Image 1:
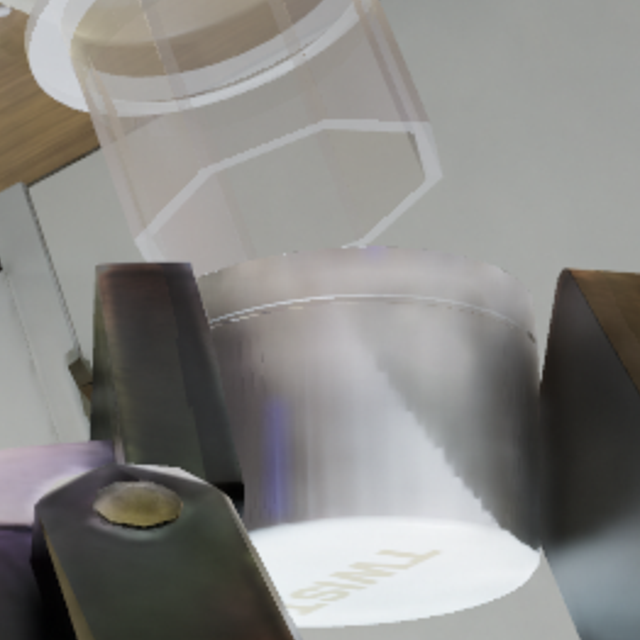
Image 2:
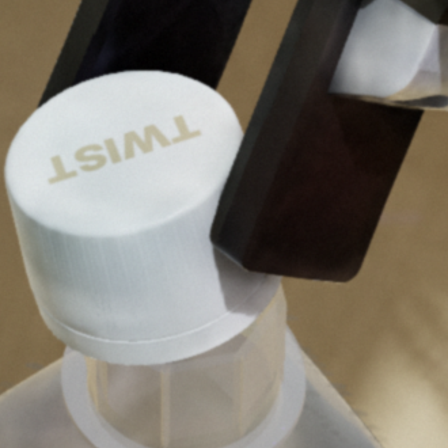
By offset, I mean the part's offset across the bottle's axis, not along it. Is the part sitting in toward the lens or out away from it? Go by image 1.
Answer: out
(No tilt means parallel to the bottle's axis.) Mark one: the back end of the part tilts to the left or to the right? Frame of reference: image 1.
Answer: left
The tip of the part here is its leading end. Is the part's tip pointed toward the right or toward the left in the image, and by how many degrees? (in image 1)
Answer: Toward the right, 15°
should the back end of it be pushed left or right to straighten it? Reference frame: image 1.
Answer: right
